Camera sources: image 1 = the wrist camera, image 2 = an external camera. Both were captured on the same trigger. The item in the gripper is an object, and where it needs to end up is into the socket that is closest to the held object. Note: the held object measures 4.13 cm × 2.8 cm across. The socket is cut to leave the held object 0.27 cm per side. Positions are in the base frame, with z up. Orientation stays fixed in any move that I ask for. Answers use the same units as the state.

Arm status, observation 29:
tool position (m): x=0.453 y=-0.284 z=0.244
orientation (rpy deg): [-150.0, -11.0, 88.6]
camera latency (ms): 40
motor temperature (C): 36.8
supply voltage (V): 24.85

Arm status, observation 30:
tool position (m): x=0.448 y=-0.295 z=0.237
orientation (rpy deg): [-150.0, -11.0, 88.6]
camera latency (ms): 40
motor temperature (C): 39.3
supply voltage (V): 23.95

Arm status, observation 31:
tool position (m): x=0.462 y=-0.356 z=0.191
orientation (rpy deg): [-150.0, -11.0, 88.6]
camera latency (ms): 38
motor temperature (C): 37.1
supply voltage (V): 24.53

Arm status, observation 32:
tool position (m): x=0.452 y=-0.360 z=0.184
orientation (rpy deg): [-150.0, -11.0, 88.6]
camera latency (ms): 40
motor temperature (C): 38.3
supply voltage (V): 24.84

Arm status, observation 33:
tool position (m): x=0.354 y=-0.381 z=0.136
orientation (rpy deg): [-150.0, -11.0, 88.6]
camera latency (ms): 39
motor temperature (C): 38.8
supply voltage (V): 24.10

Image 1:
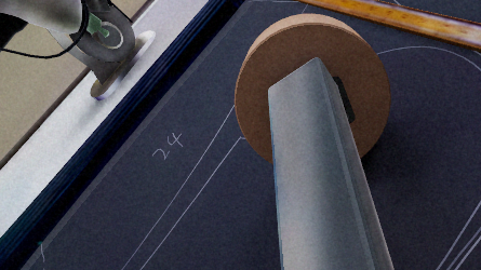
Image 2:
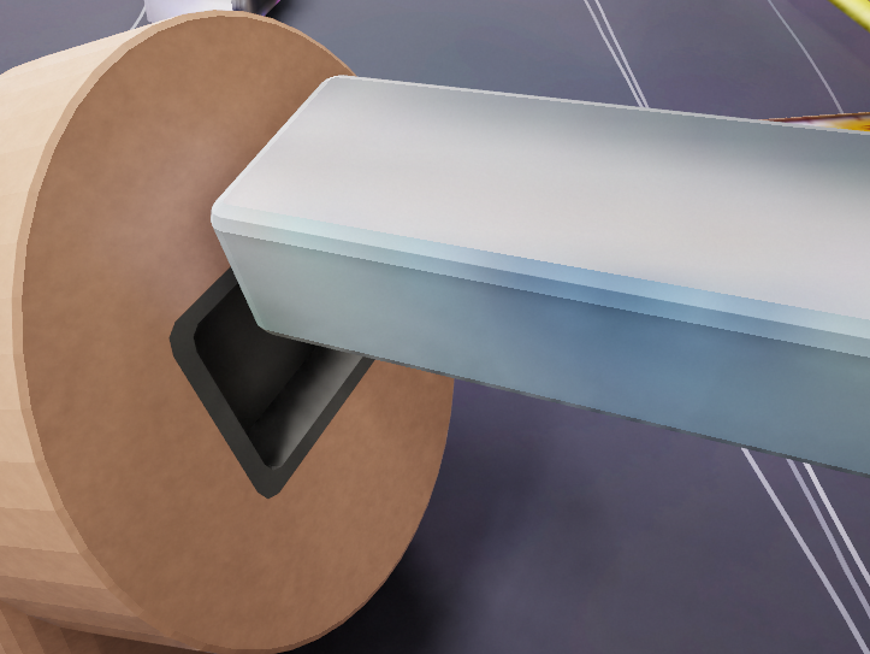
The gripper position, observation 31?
x=0.462 y=-0.356 z=0.191
